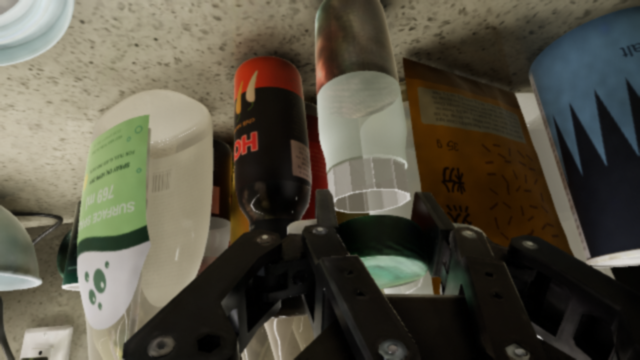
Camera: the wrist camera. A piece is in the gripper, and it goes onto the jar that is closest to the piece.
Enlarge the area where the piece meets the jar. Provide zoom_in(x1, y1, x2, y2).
zoom_in(270, 120, 420, 270)
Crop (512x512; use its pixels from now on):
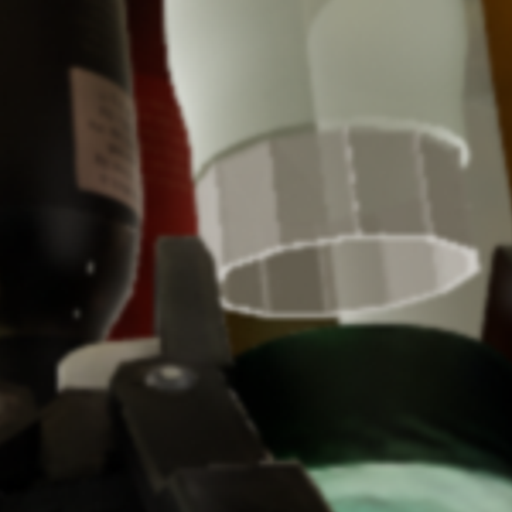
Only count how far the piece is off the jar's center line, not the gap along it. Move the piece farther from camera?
No
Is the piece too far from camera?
Yes
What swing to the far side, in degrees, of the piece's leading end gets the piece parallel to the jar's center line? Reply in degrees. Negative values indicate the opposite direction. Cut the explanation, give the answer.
-14
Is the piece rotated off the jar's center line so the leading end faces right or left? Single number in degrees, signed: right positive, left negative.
1
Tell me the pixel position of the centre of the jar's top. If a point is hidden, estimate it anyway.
(341, 279)
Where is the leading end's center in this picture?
(357, 397)
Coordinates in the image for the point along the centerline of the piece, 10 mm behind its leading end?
(364, 470)
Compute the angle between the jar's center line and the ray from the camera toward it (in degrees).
74
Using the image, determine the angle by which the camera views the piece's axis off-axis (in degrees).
65
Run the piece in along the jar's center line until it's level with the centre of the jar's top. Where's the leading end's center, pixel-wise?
(344, 285)
